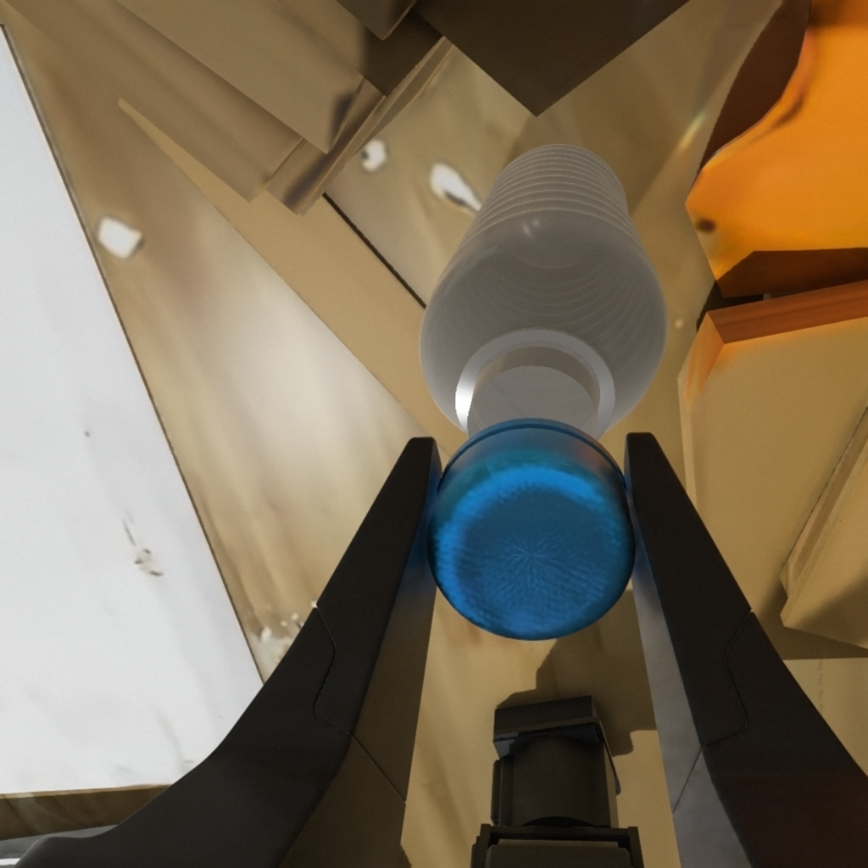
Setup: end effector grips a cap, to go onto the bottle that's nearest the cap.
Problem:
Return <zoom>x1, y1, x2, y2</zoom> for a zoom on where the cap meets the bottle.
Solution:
<zoom>320, 290, 730, 700</zoom>
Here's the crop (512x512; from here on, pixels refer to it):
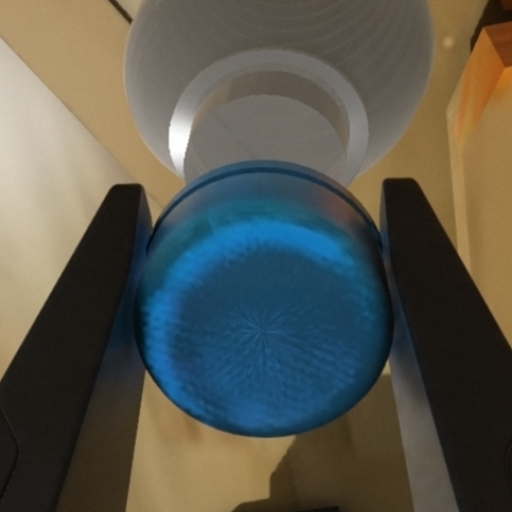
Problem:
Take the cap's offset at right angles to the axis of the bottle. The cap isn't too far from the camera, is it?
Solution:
No, it isn't.
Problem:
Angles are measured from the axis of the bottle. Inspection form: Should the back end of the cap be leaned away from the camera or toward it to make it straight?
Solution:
The back end should be leaned 9.2° away from the camera.
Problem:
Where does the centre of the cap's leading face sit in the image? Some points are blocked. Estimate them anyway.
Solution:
(264, 274)
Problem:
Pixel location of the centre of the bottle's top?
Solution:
(263, 168)
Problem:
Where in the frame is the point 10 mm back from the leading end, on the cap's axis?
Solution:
(263, 307)
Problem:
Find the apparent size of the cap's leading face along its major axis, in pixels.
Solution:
243
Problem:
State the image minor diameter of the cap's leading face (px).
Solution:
218
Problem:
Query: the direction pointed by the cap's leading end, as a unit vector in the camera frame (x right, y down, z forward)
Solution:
[0.12, -0.33, 0.94]
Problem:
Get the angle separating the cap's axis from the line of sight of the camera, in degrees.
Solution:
24.4
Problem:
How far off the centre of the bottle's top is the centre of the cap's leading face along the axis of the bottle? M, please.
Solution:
0.0338 m
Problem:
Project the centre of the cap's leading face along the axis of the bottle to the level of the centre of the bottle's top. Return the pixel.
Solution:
(265, 157)
